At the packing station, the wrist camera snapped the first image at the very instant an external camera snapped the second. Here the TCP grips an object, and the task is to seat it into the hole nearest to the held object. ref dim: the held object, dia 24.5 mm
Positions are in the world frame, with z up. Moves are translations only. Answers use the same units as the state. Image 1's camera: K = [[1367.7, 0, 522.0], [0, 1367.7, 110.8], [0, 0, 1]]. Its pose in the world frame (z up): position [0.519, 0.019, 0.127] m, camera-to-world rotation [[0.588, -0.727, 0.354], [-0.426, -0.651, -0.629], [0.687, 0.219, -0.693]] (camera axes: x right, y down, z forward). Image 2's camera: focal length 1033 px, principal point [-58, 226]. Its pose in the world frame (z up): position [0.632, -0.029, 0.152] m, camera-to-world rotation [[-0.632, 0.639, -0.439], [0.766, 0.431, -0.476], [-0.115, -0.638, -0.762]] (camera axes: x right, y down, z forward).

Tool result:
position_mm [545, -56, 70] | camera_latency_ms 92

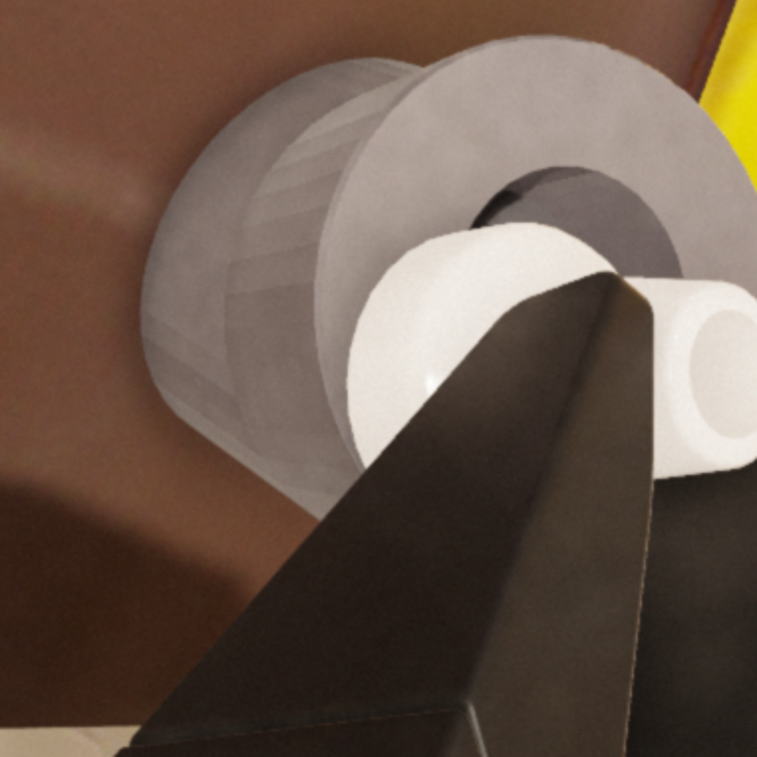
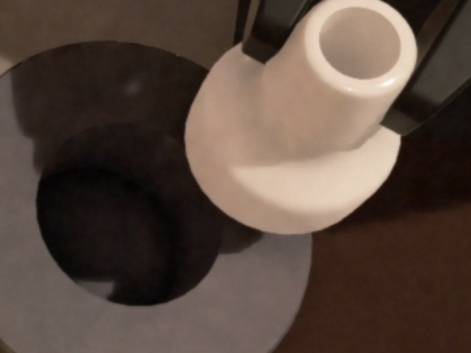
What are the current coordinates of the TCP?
[545, -56, 70]

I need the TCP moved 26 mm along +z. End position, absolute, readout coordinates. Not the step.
[545, -56, 96]

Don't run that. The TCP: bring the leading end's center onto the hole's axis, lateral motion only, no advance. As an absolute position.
[561, -64, 72]
